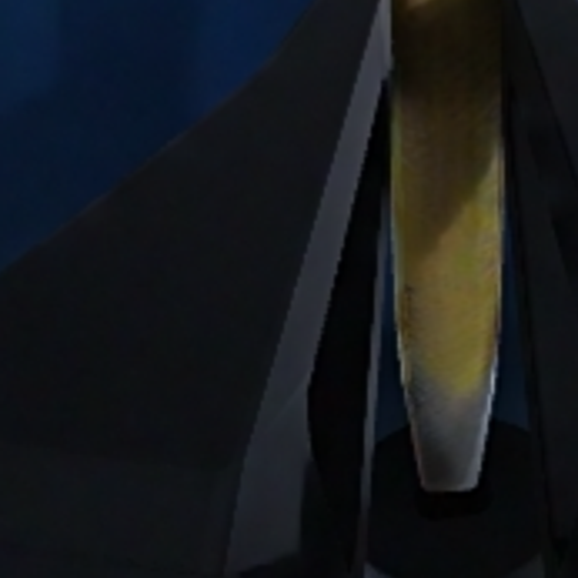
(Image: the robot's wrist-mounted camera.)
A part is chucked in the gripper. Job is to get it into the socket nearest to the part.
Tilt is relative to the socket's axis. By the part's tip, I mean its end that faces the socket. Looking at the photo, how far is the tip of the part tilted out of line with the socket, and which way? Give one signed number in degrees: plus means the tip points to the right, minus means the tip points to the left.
-8°
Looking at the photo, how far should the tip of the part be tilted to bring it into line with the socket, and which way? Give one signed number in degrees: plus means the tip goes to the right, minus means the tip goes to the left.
8°
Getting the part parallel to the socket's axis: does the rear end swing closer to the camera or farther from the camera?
Closer
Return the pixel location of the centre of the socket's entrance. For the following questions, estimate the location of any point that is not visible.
(453, 497)
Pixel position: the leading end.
(449, 481)
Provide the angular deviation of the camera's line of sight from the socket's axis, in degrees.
32 degrees
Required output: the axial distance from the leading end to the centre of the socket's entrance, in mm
6 mm
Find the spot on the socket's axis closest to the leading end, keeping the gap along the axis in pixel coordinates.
(447, 478)
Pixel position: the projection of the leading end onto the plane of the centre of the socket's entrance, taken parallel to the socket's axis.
(454, 500)
